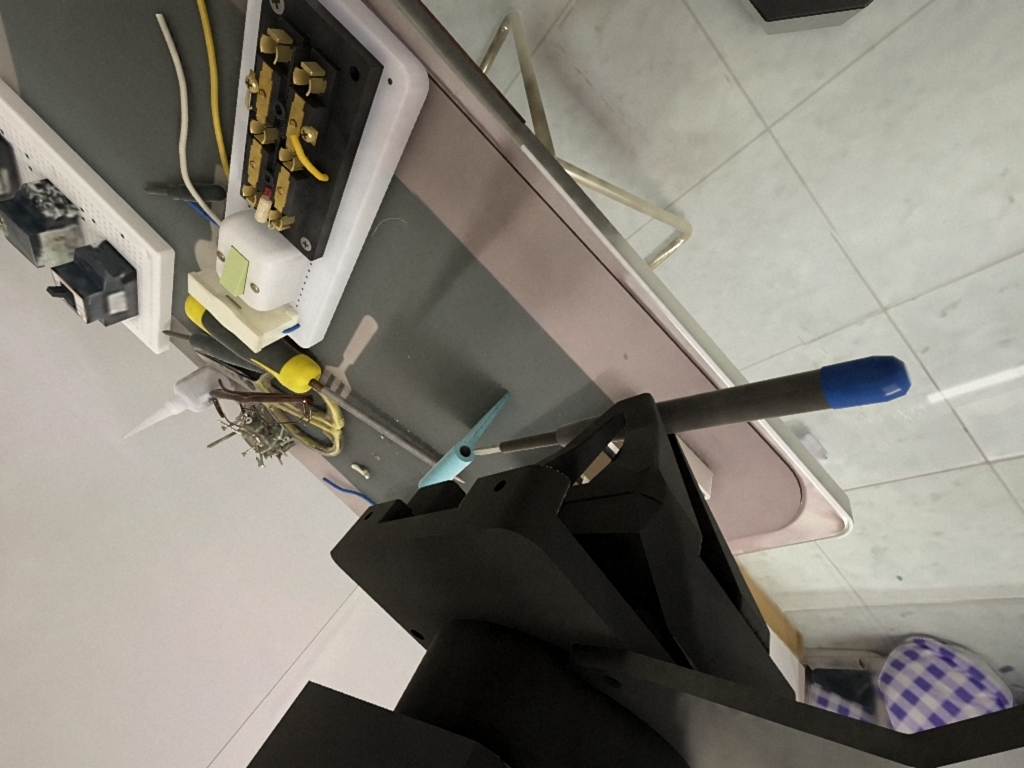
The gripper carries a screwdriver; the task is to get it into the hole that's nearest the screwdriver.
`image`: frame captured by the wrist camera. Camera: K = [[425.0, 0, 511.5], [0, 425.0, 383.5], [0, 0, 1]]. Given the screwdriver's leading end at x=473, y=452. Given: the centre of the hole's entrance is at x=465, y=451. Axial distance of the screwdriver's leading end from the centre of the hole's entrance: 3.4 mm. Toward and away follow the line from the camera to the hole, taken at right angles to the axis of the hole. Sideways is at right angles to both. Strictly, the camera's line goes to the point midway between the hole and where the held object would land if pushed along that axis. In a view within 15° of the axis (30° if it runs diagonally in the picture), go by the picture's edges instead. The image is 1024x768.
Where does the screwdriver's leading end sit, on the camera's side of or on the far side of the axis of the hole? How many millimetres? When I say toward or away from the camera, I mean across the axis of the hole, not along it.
far side, 1.2 mm

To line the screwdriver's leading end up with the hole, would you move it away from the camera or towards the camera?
towards

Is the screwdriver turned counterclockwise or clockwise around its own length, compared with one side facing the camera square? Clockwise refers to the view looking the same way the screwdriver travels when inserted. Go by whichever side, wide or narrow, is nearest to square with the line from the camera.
counterclockwise

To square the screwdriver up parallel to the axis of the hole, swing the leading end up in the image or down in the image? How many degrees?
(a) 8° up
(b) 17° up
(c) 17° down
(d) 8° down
c
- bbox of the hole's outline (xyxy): [459, 445, 470, 457]
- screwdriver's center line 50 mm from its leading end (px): x=529, y=442
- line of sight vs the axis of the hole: 36°
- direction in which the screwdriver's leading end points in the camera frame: [-0.62, 0.22, 0.75]
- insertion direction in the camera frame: [-0.51, 0.52, 0.69]
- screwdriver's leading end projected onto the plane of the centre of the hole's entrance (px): x=470, y=454
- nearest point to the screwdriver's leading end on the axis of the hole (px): x=467, y=449
